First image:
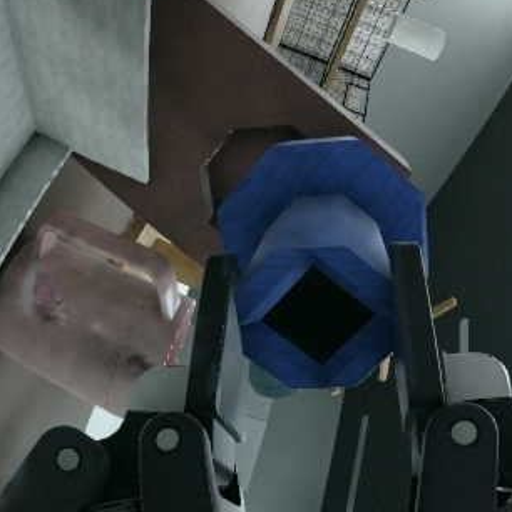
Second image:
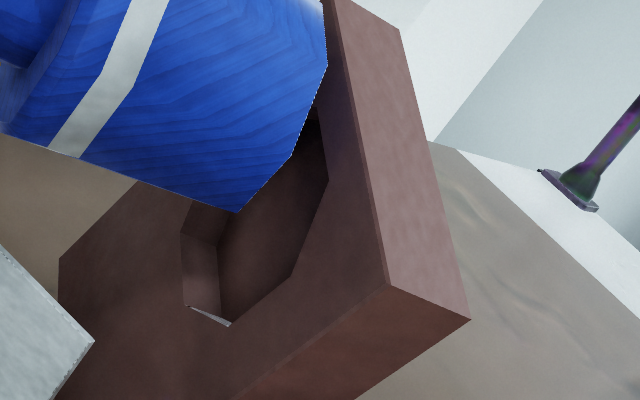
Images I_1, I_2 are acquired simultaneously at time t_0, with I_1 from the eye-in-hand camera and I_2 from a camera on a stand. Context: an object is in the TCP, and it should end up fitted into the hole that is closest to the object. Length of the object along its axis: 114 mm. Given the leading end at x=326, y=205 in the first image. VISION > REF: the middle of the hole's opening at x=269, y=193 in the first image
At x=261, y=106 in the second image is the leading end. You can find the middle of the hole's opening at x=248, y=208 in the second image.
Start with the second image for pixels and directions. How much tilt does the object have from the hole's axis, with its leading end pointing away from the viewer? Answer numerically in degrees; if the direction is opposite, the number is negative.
-7

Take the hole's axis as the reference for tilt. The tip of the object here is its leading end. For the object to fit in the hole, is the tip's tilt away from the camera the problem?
No

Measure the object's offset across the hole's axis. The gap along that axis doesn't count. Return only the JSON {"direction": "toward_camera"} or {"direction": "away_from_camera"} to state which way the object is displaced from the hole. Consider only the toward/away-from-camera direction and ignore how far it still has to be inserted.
{"direction": "toward_camera"}

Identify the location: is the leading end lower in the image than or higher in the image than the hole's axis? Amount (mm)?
26.5 mm higher

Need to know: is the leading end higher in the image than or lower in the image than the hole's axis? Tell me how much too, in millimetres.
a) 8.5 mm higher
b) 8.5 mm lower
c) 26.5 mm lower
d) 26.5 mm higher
d

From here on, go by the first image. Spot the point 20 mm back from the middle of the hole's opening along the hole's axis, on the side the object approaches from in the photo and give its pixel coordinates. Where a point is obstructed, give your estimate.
x=263, y=208

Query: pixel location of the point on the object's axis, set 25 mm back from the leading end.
x=325, y=219

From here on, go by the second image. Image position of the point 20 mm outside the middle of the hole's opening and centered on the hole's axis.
x=189, y=182

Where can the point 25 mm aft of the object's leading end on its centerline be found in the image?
x=180, y=67

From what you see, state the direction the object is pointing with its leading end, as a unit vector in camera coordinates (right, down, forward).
[0.81, 0.36, 0.45]

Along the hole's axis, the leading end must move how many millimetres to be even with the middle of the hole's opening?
10.4 mm

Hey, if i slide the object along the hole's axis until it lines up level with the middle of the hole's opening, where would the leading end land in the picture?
x=291, y=121

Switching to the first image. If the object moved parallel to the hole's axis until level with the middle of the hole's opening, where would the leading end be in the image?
x=327, y=197

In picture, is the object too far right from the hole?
Yes

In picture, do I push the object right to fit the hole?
No
